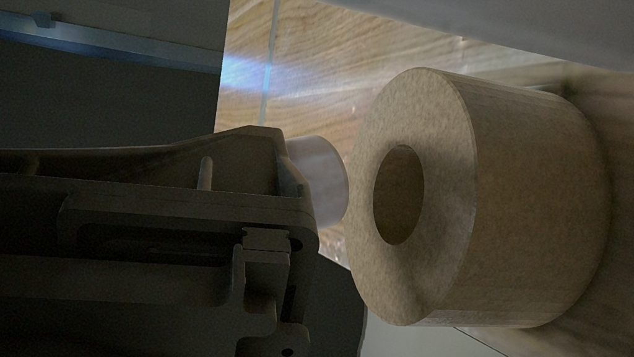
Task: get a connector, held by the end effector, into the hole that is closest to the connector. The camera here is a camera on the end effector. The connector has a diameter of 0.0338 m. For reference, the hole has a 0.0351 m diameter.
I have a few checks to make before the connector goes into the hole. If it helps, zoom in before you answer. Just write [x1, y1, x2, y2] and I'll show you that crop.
[260, 110, 480, 330]
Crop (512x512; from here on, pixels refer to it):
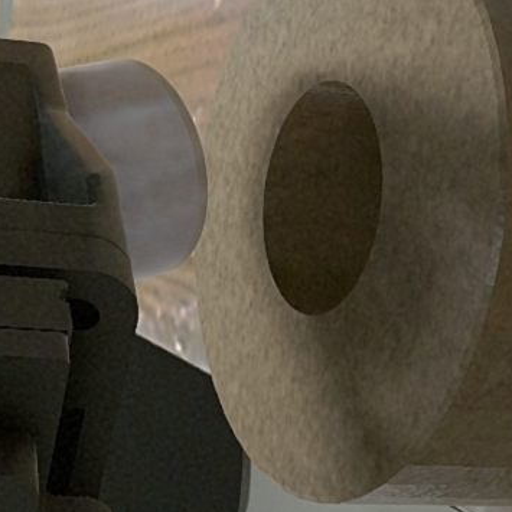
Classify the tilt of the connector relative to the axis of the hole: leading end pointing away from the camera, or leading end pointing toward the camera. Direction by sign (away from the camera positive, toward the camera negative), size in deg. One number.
14
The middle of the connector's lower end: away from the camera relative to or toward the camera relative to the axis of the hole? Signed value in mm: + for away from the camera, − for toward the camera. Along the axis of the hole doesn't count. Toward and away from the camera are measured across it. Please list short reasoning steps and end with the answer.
Leading end at (141, 165), hole at (318, 197)
Gap along the axis ≈ 22.3 mm
Pushed straight in, it lands at (270, 180)
Its miss has a component of 49.0 px away from the camera
Scale that way ≈ 3.1 px/mm
Offset = 49.0 / 3.1 = 15.8 mm
So: 15.8
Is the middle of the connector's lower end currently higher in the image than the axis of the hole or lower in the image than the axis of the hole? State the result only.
higher
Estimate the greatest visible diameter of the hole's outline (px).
236 px
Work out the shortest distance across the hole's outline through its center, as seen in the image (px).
117 px
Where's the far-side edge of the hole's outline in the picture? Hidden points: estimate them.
(264, 190)
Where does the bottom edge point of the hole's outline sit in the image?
(305, 314)
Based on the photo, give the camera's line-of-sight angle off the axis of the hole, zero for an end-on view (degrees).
61 deg
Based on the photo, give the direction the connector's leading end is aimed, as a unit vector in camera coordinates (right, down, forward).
[0.81, -0.18, 0.56]
